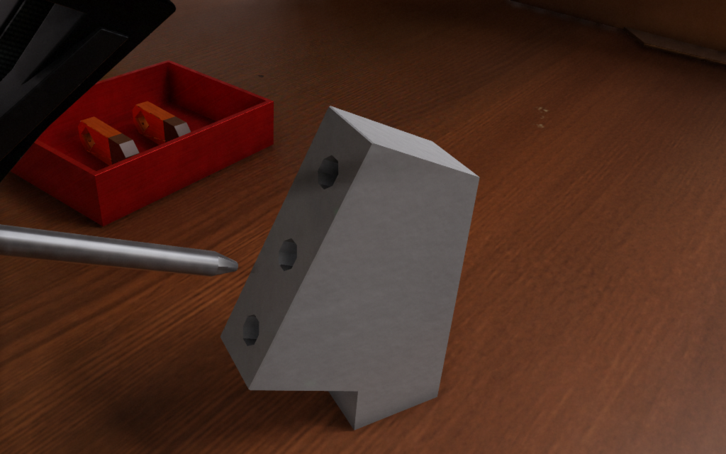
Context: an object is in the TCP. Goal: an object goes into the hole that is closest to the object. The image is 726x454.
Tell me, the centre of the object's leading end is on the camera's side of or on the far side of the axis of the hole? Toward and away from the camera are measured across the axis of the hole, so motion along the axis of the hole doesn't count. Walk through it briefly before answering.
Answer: Leading end at (236, 266), hole at (287, 254)
Gap along the axis ≈ 12.7 mm
Pushed straight in, it lands at (274, 272)
Its miss has a component of 10.1 px away from the camera
Scale that way ≈ 1.92 px/mm
Offset = 10.1 / 1.92 = 5.3 mm
Answer: Far side
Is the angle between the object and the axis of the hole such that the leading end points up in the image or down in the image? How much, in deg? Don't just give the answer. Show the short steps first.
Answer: Leading end at (236, 266)
50 mm back along its center line: (48, 245)
If it were straight, that would be at (49, 240)
The difference has a component of 5.6 px down in the image
At about 4.32 px/mm, that's 5.6 / 4.32 = 1.3 mm
Its back end leans asin(1.3 / 50) = 1° that way, so its leading end points up in the image
Answer: Up, 1°
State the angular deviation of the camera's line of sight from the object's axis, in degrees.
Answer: 60°
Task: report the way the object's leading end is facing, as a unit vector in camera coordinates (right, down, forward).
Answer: [0.76, 0.13, 0.64]
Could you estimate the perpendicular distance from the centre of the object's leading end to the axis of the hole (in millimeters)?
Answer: 7.6 mm
